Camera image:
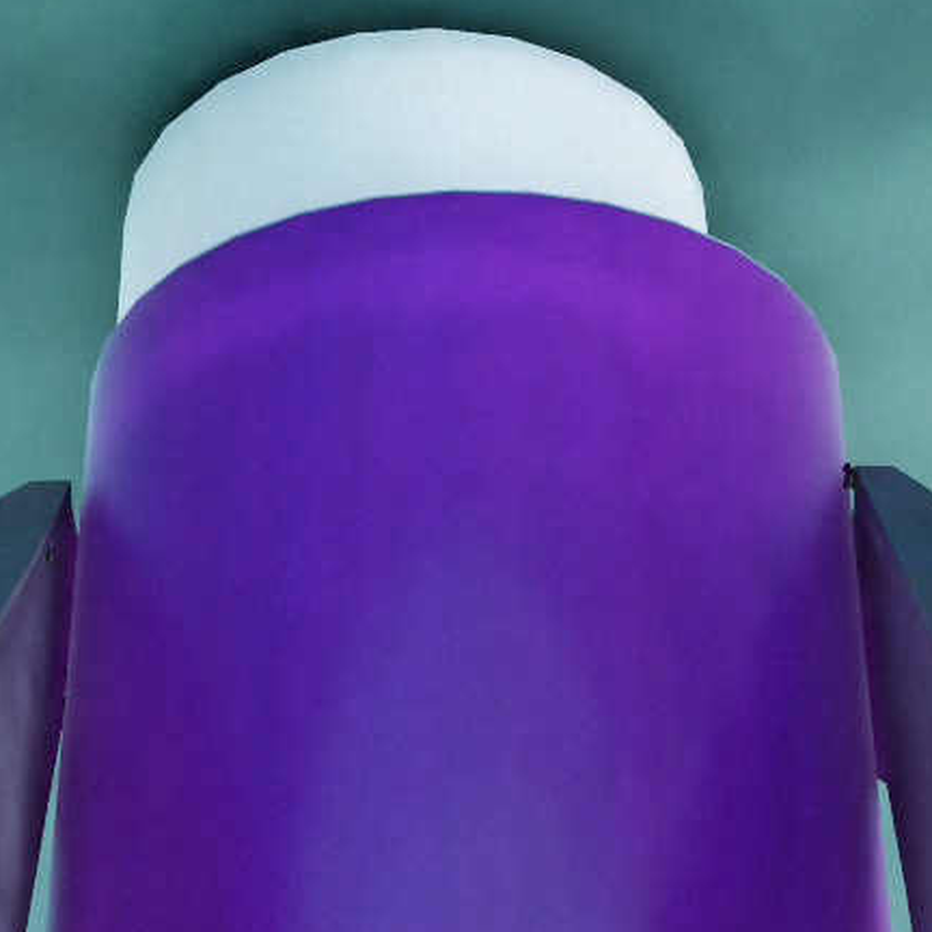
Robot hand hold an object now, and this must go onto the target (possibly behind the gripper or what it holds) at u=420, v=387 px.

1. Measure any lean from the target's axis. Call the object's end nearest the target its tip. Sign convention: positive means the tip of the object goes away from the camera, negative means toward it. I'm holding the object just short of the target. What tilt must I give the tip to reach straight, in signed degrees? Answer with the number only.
6

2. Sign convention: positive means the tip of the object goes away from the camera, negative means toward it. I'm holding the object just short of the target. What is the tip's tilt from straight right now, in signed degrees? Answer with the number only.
-6

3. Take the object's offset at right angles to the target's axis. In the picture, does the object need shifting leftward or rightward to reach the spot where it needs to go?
It needs shifting leftward.

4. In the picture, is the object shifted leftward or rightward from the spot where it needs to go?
It's shifted rightward.

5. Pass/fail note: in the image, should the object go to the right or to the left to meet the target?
To the left

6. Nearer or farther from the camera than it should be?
nearer
